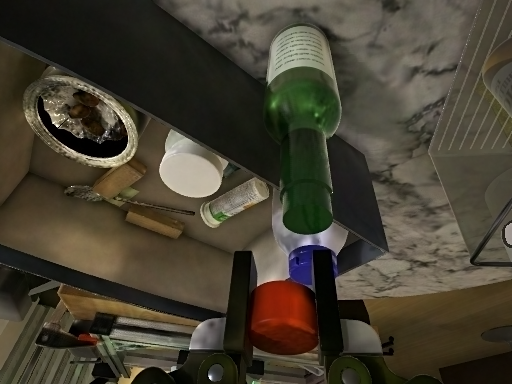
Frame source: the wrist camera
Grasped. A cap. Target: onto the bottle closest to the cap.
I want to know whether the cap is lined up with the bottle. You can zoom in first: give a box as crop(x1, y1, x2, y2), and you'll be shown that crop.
crop(160, 134, 410, 384)
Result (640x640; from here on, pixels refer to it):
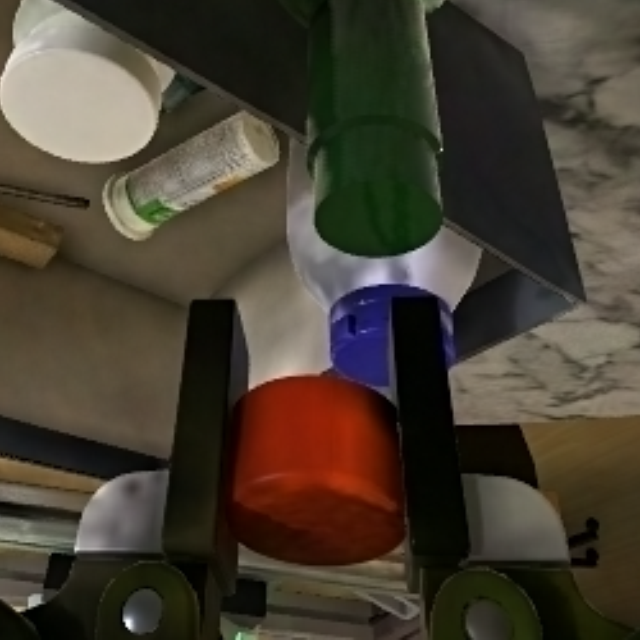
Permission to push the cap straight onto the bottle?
Not yet. Swing the cap's rear end 8.1° further from the camera, pivoting on its leading end. Move the cap 11 mm to the right and 1 mm nearer to the camera. Then slide it straight on.
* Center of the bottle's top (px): (377, 221)
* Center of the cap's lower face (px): (315, 425)
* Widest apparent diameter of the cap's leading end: 174 px
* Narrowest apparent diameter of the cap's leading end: 96 px
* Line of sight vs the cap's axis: 58.6°
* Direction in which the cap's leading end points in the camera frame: [0.08, -0.64, 0.77]
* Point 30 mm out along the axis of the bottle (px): (385, 380)
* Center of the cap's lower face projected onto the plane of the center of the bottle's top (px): (318, 226)
